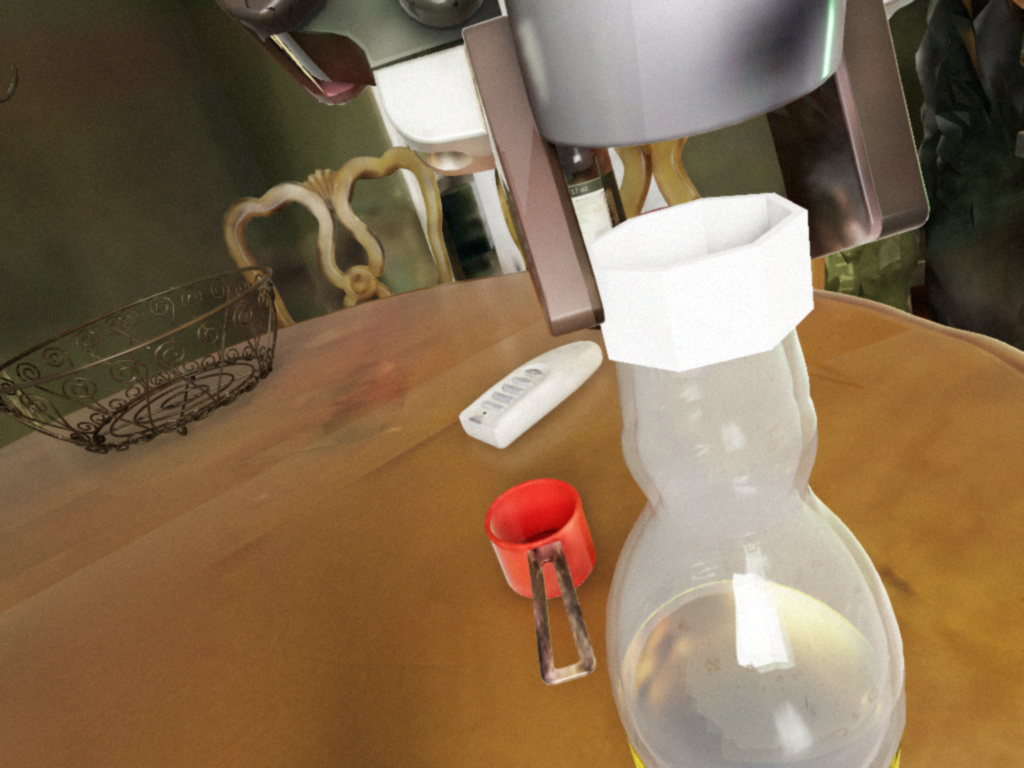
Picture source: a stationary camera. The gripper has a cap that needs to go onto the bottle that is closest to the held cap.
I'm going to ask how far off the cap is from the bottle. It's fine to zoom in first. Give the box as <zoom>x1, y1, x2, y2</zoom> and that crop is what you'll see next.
<zoom>460, 0, 920, 460</zoom>
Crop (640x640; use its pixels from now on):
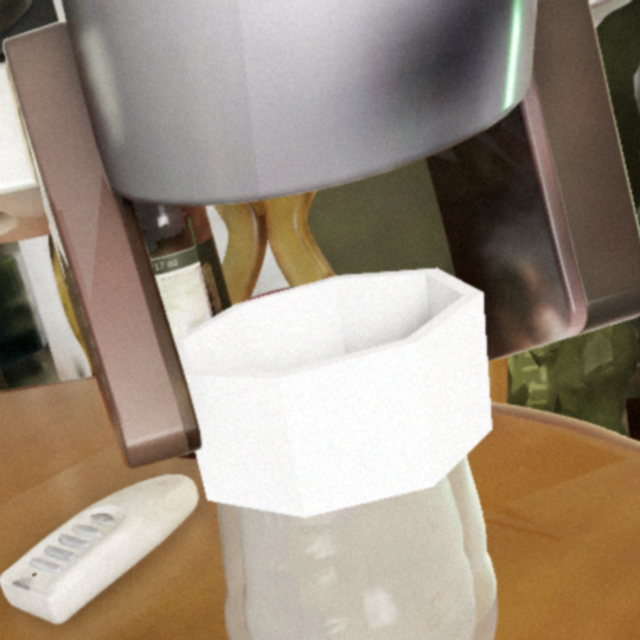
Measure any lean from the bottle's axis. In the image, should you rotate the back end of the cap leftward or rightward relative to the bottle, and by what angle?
Leftward, 4°
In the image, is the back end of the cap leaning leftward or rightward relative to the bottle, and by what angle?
Rightward, 4°
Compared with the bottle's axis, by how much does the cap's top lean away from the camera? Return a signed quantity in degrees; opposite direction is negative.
-9
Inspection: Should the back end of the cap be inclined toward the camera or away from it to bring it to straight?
The back end should be inclined 9° away from the camera.
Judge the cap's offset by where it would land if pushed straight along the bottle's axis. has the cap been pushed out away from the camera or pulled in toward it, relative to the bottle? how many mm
pulled in toward the camera, 3.1 mm
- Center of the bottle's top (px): [312, 319]
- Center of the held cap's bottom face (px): [301, 130]
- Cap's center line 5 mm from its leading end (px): [295, 66]
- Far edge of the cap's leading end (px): [294, 86]
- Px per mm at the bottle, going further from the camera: 2.9
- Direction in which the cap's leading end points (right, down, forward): [0.25, 0.77, 0.58]
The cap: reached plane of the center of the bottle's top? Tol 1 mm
No
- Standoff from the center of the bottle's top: 0.0174 m
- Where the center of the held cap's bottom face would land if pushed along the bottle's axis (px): [330, 324]
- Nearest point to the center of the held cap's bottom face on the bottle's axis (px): [281, 132]
